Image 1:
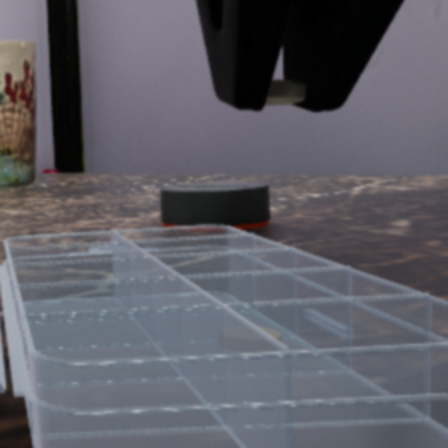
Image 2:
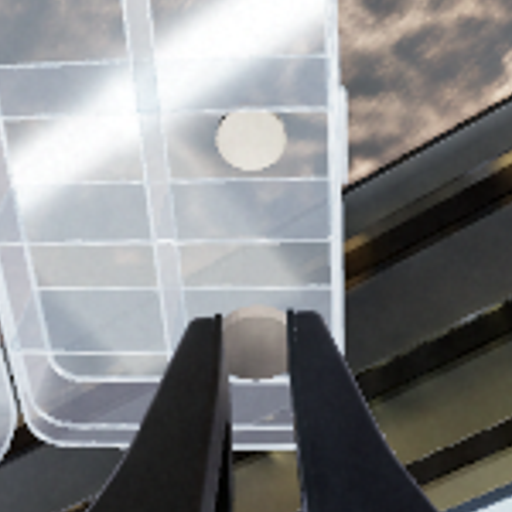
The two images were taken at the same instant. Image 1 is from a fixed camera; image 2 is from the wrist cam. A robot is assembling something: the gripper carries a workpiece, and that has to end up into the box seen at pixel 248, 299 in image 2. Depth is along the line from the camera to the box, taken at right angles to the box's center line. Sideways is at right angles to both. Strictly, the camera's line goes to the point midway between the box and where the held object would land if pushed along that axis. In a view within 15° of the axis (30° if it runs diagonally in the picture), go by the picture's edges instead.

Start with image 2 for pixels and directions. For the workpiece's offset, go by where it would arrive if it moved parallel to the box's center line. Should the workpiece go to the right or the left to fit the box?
It should go to the left.
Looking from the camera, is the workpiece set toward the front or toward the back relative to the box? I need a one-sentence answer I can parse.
It is set toward the front.
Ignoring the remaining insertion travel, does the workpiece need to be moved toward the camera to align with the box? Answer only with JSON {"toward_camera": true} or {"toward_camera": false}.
{"toward_camera": false}
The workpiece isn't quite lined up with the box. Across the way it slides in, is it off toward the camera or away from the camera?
toward
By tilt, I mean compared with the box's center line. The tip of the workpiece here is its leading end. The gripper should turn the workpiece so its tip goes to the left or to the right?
So the tip goes to the right.
